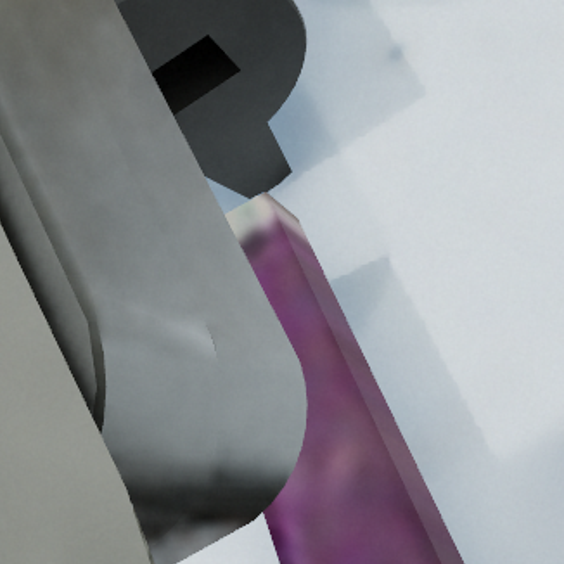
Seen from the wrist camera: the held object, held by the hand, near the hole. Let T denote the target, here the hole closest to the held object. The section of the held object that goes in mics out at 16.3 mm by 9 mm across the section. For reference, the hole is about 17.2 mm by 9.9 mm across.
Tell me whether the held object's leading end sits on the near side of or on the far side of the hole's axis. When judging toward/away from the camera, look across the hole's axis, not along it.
Far side

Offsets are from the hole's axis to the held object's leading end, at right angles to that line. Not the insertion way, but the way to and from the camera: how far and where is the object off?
9.3 mm too far from the camera

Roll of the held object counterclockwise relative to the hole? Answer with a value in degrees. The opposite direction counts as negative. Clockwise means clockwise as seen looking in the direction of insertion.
+3

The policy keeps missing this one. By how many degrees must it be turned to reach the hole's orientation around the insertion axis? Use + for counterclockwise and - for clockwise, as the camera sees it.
-3°
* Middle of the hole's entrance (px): (170, 89)
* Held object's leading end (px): (235, 227)
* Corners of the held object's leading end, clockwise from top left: (174, 242), (263, 186), (295, 213), (208, 266)
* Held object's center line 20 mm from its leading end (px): (287, 357)
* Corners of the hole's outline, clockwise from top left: (97, 108), (208, 34), (241, 70), (134, 141)
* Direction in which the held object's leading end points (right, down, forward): [-0.30, -0.76, 0.57]
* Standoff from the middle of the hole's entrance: 17.6 mm
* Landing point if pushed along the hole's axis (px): (187, 128)
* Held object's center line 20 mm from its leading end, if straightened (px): (296, 354)
